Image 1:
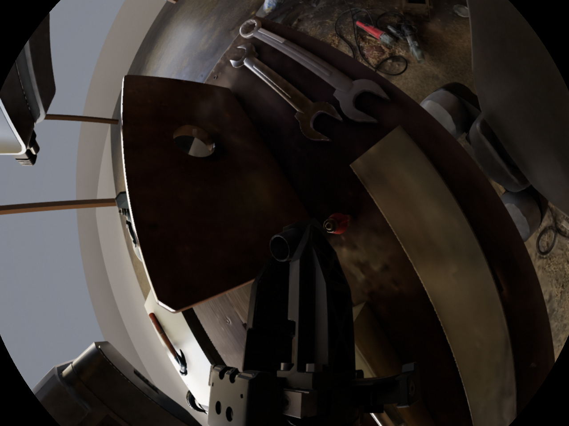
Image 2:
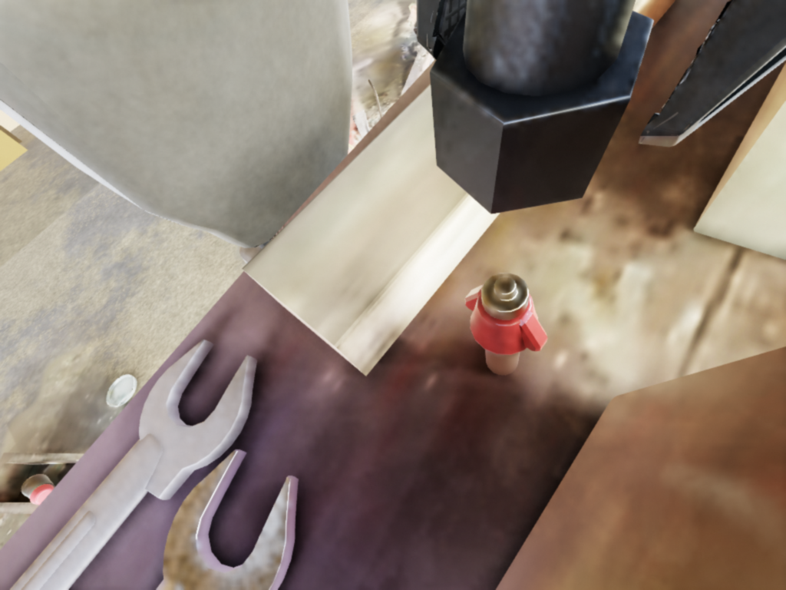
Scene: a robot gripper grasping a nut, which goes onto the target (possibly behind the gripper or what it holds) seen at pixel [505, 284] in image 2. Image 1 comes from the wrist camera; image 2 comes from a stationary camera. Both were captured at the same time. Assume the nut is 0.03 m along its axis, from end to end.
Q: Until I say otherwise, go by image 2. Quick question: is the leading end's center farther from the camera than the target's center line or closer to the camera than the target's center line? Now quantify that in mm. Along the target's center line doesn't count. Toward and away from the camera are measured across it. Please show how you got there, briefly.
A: Image 2: leading end at [517, 152], target at [505, 284]
Image 1: leading end at [312, 237], target at [328, 226]
Let g be the gap along the axis, d the offset away from image 2's camera, and s the offset to the right in image 2
s ≈ 0.8 mm
In image 2 it looks 20.6 mm out along the axis: 0.51 g + 0.86 d - 0.01 s = 20.6
In image 1 it looks 11.5 mm out along the axis: 0.41 g - 0.65 d + 0.65 s = 11.5
Solving: g = 33.4 mm, d = 4.2 mm
Final answer: farther, 4.2 mm

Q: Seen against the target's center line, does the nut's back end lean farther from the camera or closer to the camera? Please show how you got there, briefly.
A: If it were straight, the nut would be seen about 50° from end-on
It's seen about 46° from end-on
Its back end leans 50 - 46 = 4° closer to the camera, so its leading end points farther from the camera
Final answer: closer

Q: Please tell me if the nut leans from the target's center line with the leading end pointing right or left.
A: left
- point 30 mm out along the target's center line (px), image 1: [309, 231]
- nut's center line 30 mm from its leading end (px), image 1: [279, 248]
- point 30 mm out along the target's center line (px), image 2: [509, 187]
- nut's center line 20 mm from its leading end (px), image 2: [546, 3]
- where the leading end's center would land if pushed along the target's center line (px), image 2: [509, 269]
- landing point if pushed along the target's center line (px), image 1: [332, 229]

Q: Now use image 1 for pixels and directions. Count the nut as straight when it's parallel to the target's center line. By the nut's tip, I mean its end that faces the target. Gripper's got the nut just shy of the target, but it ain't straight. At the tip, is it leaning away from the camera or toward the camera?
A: Toward
